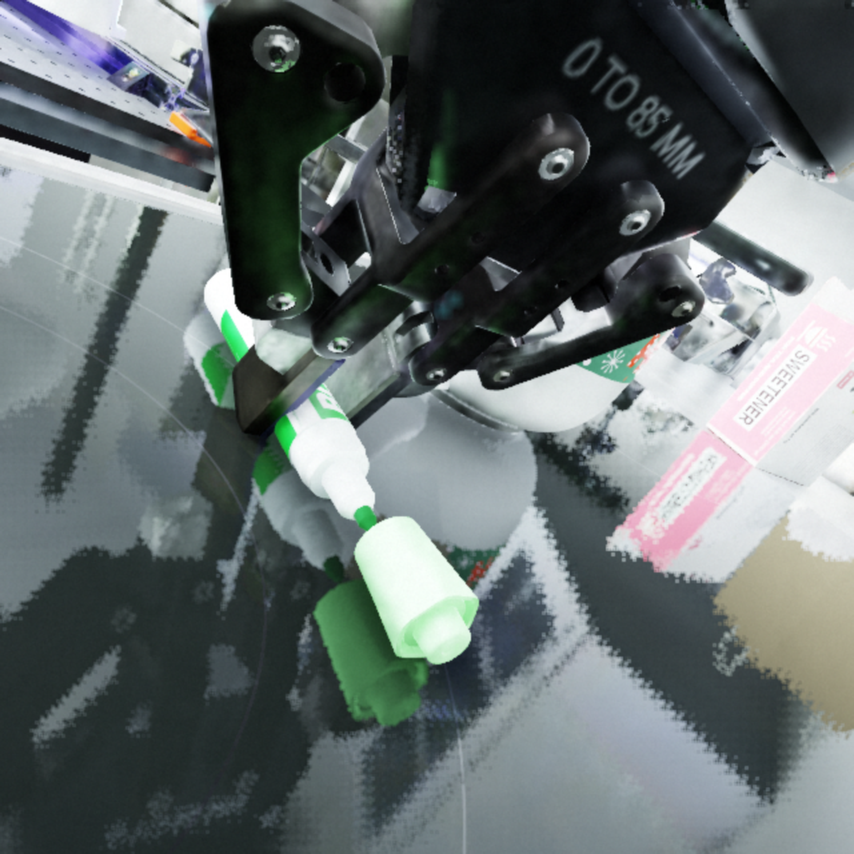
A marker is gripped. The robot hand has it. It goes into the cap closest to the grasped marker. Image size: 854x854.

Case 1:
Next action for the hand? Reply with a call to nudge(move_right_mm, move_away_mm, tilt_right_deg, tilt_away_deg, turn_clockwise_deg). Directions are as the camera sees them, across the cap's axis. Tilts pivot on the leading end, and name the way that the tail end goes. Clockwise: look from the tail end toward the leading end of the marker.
nudge(1.3, -0.9, 0, 1, 0)

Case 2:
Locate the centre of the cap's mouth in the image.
(386, 542)

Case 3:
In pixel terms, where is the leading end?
(373, 531)

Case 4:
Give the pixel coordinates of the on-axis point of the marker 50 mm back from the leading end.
(296, 401)

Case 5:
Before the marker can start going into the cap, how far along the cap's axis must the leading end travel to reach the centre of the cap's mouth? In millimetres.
4.9 mm

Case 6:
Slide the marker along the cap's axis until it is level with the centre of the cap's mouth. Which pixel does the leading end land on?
(382, 547)
